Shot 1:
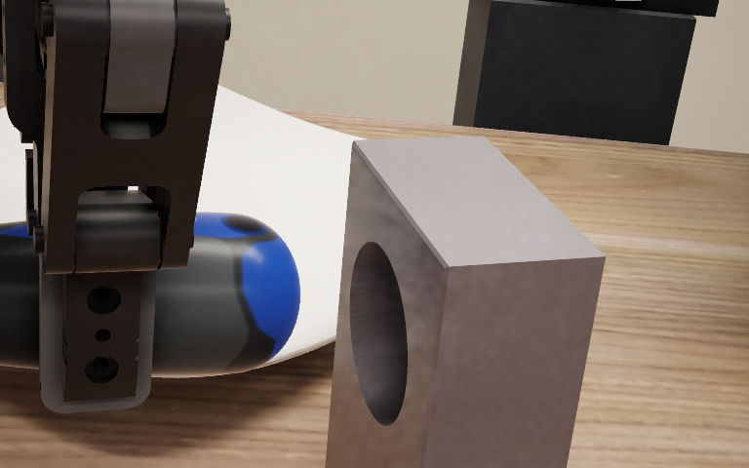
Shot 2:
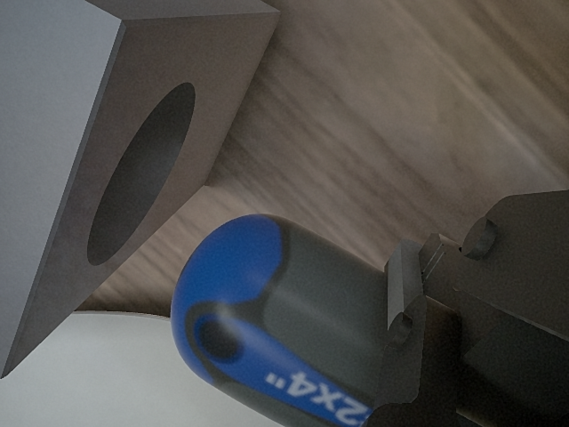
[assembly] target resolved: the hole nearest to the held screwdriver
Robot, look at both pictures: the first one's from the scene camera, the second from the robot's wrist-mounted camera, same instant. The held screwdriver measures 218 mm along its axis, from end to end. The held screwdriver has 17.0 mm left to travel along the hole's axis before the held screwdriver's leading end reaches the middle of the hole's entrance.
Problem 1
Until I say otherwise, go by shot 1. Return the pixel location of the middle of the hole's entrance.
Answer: [376, 333]
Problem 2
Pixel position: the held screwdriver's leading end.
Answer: [295, 292]
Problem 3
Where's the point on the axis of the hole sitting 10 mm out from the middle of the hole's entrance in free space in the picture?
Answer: [334, 336]
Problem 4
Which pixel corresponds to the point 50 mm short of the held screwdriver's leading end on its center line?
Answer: [74, 293]
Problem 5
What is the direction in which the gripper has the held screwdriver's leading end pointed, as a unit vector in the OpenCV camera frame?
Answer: [0.93, 0.01, 0.36]
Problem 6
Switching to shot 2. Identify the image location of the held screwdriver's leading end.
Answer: [187, 264]
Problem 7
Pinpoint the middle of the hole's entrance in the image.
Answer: [145, 175]
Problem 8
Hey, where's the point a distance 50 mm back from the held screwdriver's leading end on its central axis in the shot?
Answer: [399, 383]
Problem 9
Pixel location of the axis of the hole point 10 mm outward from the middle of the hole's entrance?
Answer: [186, 197]
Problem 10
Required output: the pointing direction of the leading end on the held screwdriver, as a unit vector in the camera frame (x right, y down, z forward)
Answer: [-0.87, -0.48, 0.08]
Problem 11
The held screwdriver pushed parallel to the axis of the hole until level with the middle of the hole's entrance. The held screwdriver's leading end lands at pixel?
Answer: [116, 226]
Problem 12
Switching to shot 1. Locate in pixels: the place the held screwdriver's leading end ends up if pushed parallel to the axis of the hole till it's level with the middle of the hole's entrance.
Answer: [365, 287]
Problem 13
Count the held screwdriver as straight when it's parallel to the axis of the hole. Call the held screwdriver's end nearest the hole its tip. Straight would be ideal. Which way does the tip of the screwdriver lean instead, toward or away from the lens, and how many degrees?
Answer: Away from the lens, 3.6°
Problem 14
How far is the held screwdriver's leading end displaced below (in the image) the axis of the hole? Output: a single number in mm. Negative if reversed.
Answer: -10.7
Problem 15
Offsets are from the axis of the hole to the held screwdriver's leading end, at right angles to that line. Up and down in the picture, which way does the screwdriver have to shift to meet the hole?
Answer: Down
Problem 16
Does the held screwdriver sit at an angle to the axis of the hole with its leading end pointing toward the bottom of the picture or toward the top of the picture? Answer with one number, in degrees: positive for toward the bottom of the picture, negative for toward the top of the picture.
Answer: 3.5
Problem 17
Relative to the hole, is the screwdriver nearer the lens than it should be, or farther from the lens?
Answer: Farther
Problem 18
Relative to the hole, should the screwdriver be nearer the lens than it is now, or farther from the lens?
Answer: Nearer
